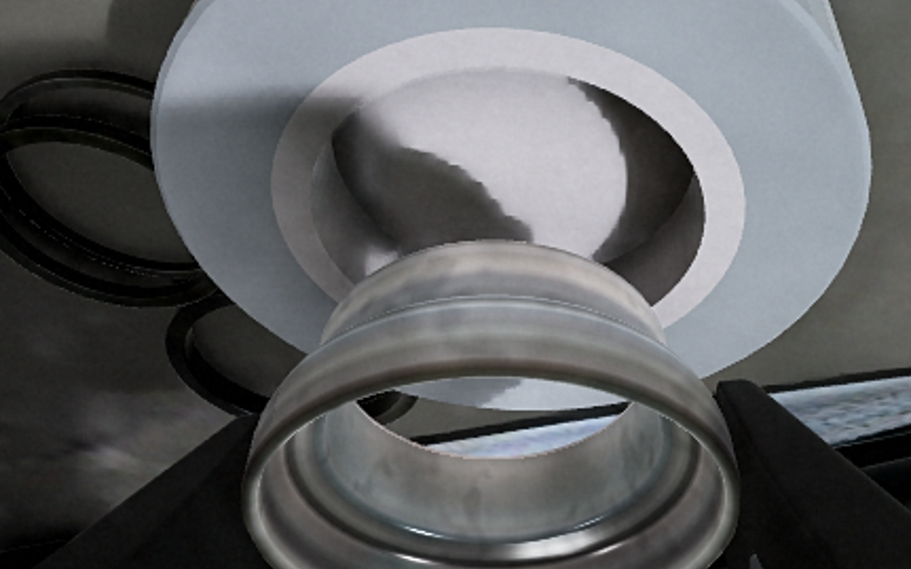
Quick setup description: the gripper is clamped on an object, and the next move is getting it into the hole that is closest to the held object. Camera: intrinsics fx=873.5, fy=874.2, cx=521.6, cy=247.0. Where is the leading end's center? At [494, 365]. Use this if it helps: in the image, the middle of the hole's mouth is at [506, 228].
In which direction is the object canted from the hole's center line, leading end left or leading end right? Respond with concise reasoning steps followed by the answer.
Leading end at [494, 365]
10 mm back along its center line: [493, 451]
If it were straight, that would be at [485, 456]
The difference has a component of 7.4 px right
At about 11.06 px/mm, that's 7.4 / 11.06 = 0.7 mm
Its tail end leans asin(0.7 / 10) = 4° that way, so its leading end points left
=> Left
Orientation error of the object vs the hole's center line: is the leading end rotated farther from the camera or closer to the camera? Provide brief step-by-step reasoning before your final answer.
If it were straight, the object would be seen about 56° from end-on
It's seen about 50° from end-on
Its tail end leans 56 - 50 = 6° closer to the camera, so its leading end points farther from the camera
=> Farther
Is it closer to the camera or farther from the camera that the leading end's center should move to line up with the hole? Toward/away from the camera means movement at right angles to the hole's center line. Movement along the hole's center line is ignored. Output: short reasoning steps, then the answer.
Leading end at [494, 365], hole at [506, 228]
Gap along the axis ≈ 13.6 mm
Pushed straight in, it lands at [504, 261]
Its miss has a component of 33.5 px farther from the camera
Scale that way ≈ 6.3 px/mm
Offset = 33.5 / 6.3 = 5.3 mm
=> Closer
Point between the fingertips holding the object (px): [498, 449]
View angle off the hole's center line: 47°
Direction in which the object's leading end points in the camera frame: [-0.02, -0.67, 0.74]
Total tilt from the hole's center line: 7°
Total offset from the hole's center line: 5.3 mm
